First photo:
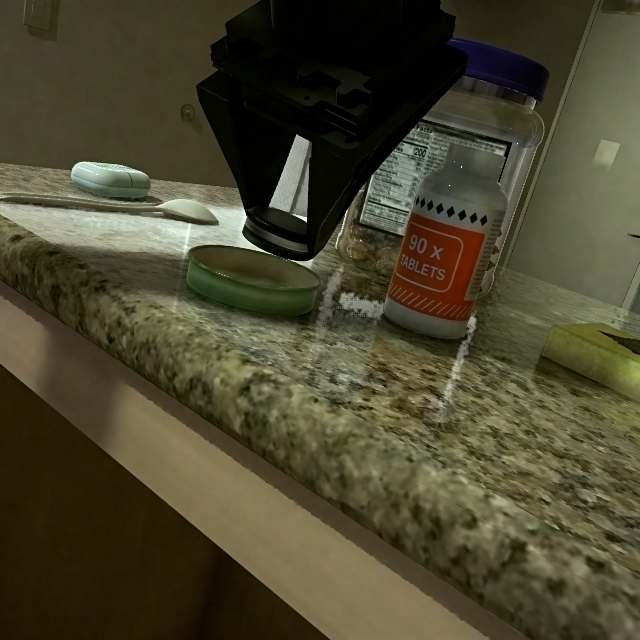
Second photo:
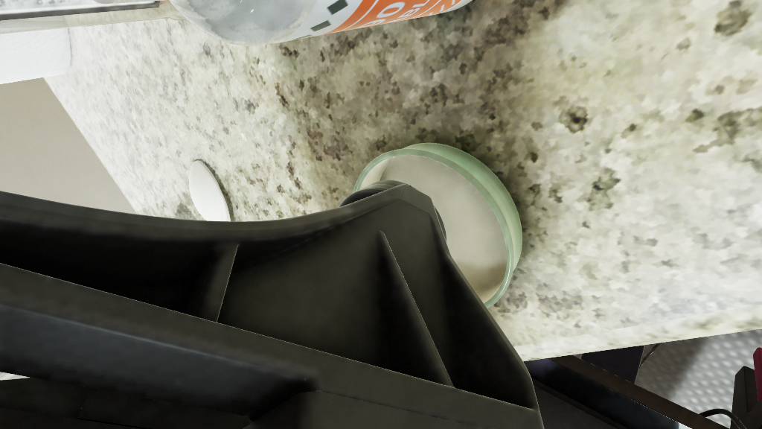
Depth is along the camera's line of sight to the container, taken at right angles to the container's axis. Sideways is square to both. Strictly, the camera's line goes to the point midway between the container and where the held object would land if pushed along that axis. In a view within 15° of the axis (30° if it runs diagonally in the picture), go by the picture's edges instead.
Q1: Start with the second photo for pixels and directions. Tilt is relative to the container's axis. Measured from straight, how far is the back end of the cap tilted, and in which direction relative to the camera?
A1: 9°, toward the camera
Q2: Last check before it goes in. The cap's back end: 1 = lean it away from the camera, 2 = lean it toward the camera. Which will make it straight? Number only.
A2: 1
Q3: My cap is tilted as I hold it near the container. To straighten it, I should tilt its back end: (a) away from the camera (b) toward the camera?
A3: a
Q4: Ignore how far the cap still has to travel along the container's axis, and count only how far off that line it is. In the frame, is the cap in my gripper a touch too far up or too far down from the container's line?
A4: up
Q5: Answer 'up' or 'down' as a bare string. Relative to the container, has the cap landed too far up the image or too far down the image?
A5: up
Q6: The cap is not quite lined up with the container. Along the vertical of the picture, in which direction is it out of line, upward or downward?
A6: Upward
